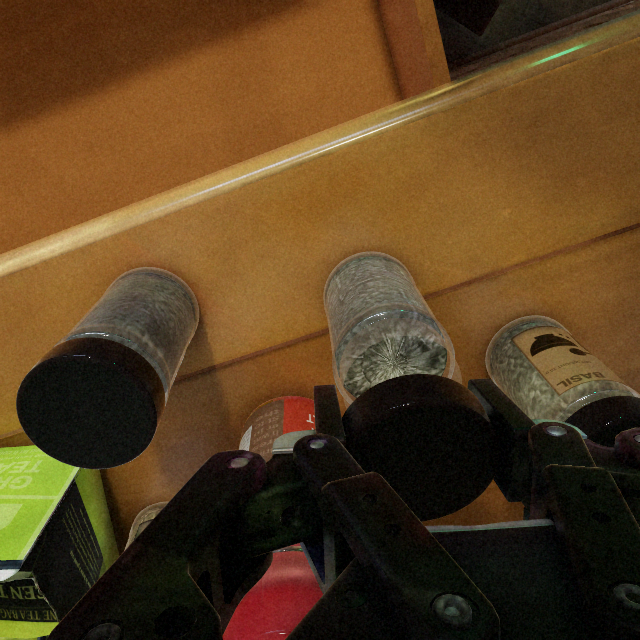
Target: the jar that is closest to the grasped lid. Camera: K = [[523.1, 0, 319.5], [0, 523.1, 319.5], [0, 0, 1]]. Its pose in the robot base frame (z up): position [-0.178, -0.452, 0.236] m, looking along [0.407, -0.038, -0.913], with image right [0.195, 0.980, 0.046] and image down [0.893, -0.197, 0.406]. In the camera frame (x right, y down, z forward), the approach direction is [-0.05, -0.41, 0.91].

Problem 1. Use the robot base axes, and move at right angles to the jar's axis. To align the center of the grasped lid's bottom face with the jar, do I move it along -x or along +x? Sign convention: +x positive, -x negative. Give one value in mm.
-2.8
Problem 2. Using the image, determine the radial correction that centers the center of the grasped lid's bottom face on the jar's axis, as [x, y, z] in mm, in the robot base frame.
[-2.8, 1.8, 0.0]
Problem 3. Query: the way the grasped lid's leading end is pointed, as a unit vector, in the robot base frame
[-0.07, 0.01, -1.00]
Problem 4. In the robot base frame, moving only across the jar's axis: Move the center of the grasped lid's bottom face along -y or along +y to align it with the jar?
+y
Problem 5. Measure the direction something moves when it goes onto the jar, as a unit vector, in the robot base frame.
[0.00, 0.00, -1.00]
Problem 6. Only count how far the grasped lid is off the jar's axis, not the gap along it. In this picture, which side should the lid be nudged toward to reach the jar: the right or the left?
It should be nudged toward the right.
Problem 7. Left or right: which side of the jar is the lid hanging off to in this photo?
left
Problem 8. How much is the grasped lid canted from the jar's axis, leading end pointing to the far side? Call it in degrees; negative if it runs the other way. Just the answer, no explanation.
-4
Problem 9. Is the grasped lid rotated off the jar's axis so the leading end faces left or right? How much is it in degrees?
right, 1°
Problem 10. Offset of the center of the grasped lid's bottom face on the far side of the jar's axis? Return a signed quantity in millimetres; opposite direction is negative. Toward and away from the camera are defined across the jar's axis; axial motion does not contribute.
+2.5
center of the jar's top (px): [394, 368]
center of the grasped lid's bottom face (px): [411, 436]
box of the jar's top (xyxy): [334, 312, 455, 419]
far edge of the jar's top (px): [411, 416]
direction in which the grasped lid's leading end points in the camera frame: [-0.05, -0.47, 0.88]
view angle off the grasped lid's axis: 42°
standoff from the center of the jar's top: 35.6 mm
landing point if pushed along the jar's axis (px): [391, 375]
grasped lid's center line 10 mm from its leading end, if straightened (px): [418, 457]
